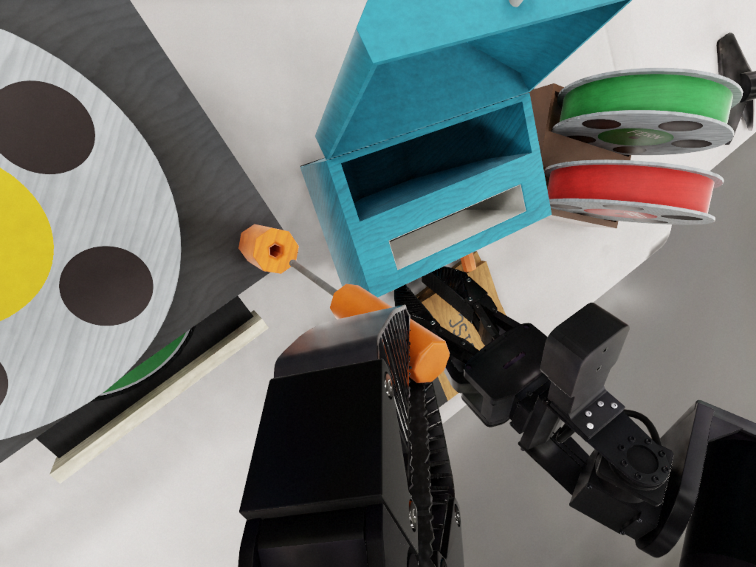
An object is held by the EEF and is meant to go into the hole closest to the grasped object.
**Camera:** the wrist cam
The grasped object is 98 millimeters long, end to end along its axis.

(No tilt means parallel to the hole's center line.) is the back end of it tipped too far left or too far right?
right
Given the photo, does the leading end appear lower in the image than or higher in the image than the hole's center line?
lower
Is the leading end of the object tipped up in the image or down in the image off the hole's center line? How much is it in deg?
12 degrees up
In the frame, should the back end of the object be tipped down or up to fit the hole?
up
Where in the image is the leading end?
(291, 262)
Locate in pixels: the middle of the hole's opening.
(276, 251)
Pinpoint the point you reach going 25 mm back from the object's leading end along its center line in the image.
(317, 280)
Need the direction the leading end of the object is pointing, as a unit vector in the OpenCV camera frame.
[-0.57, -0.34, 0.74]
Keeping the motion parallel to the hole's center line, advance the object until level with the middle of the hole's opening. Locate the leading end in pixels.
(279, 256)
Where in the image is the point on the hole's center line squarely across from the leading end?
(288, 255)
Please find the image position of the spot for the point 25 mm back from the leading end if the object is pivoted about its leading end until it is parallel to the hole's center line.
(307, 269)
